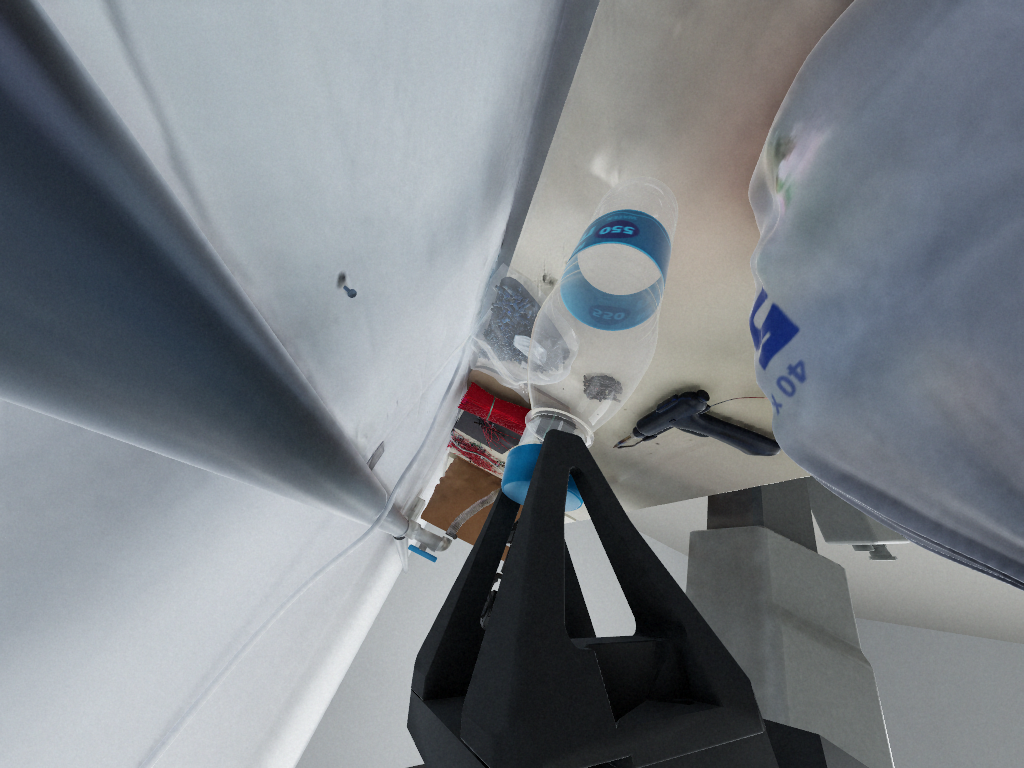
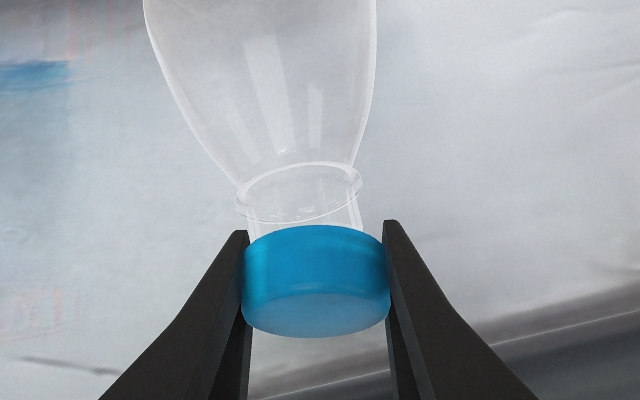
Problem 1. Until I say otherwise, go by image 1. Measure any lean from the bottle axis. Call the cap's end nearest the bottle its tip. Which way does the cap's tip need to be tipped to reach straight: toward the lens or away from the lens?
Toward the lens, by 5°.

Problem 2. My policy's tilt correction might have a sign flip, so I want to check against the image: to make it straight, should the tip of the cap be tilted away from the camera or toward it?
The tip should be tilted toward the camera.

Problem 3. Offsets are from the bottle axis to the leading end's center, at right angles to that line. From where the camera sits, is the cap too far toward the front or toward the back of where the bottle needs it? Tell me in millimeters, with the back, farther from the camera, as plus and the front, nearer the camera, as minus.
+0.6 mm

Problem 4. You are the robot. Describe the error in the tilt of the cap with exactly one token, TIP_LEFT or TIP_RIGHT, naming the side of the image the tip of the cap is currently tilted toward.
TIP_LEFT
